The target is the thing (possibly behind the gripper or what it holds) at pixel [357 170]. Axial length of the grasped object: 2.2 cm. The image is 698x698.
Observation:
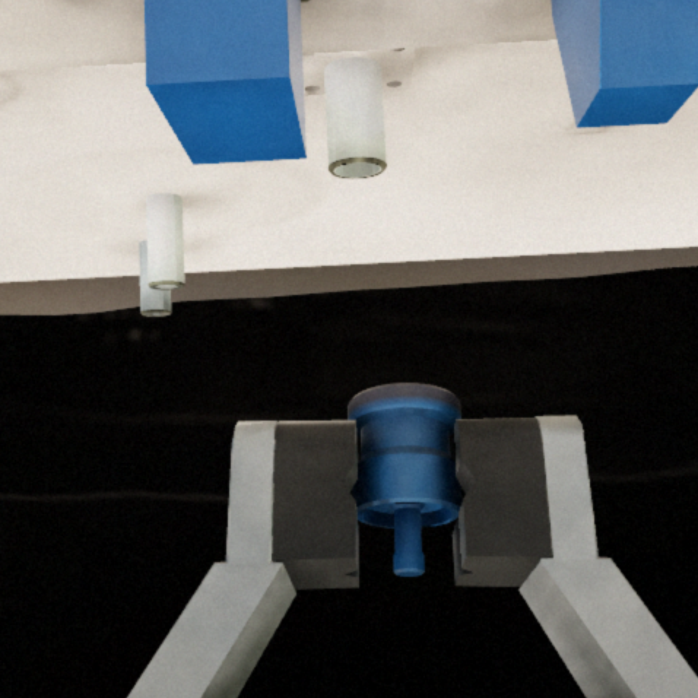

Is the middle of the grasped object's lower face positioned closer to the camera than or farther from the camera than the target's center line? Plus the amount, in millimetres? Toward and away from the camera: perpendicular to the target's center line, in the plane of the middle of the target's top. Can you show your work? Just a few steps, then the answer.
Leading end at [403, 403], target at [357, 170]
Gap along the axis ≈ 34.0 mm
Pushed straight on, it lands at [390, 148]
Its miss has a component of 19.9 px closer to the camera
Scale that way ≈ 2.33 px/mm
Offset = 19.9 / 2.33 = 8.5 mm
Final answer: 8.5 mm closer
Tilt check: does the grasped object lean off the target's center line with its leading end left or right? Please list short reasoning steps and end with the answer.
Leading end at [403, 403]
20 mm back along its center line: [408, 557]
If it were straight, that would be at [412, 560]
The difference has a component of 4.4 px left
At about 8.09 px/mm, that's 4.4 / 8.09 = 0.5 mm
Its tail end leans asin(0.5 / 20) = 1° that way, so its leading end points right
Final answer: right
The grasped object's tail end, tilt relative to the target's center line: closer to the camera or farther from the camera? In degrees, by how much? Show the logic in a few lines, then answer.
If it were straight, the grasped object would be seen about 86° from end-on
It's seen about 68° from end-on
Its tail end leans 86 - 68 = 18° closer to the camera, so its leading end points farther from the camera
Final answer: 18 degrees closer
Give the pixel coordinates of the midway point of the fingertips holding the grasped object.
[404, 424]
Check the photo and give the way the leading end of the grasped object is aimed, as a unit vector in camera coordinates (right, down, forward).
[0.00, -0.91, 0.41]
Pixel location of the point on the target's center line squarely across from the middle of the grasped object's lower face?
[369, 408]
